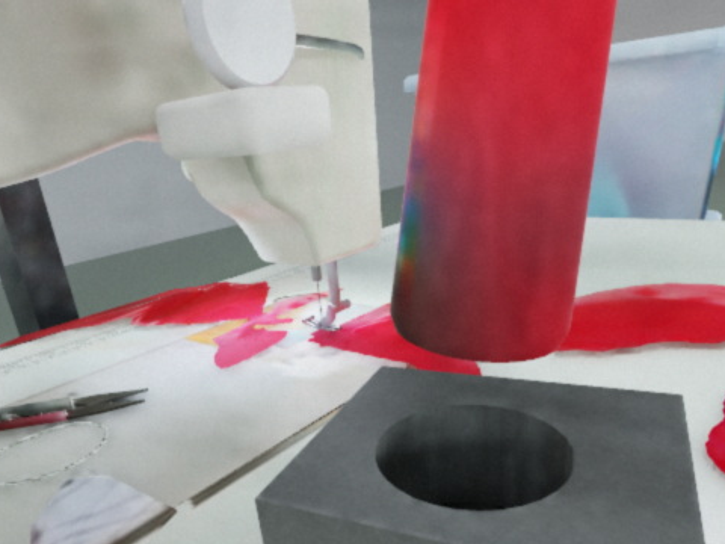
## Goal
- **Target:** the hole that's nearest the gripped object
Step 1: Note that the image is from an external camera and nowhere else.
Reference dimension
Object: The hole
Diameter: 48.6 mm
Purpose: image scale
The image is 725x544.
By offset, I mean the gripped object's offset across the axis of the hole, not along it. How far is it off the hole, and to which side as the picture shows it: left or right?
1.4 mm to the right
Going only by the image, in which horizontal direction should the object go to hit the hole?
Leftward
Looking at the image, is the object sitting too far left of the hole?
No
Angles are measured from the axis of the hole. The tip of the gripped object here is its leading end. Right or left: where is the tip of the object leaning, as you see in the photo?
left
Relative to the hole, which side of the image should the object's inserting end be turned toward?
Right
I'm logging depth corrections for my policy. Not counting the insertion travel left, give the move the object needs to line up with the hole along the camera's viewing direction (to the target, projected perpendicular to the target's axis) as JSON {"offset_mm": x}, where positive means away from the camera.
{"offset_mm": -23.1}
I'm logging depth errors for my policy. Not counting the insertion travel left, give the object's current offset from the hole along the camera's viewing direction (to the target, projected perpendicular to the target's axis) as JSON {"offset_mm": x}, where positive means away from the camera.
{"offset_mm": 23.1}
